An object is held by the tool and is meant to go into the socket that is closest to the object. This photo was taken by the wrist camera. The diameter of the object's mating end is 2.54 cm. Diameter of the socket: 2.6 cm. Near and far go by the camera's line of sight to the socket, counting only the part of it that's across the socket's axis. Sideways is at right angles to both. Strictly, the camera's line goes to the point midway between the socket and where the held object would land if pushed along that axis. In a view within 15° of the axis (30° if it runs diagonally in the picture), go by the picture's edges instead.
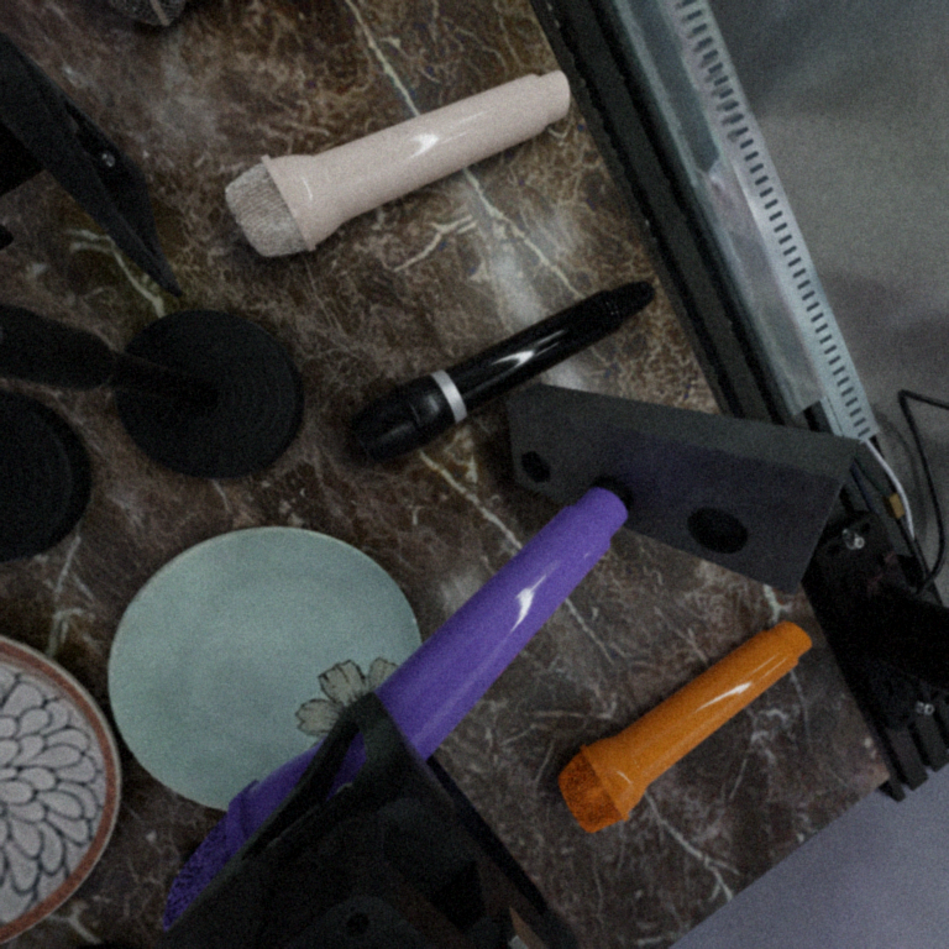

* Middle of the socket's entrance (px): (611, 494)
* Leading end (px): (607, 504)
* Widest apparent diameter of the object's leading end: 47 px
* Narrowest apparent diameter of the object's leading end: 25 px
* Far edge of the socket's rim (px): (600, 505)
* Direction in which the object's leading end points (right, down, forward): [0.72, -0.59, 0.37]
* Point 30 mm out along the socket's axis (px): (582, 522)
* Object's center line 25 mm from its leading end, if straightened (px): (583, 529)
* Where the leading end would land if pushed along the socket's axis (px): (615, 497)
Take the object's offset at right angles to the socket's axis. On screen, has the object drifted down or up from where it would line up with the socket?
Down
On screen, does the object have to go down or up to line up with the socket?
Up
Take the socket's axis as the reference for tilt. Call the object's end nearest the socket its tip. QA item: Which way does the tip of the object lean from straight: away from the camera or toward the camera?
The tip leans 12° toward the camera.
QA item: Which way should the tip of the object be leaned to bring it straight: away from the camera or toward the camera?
The tip should be leaned 12° away from the camera.
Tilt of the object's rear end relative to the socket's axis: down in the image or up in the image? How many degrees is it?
Down, 1°
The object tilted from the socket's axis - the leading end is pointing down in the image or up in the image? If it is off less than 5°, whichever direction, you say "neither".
neither
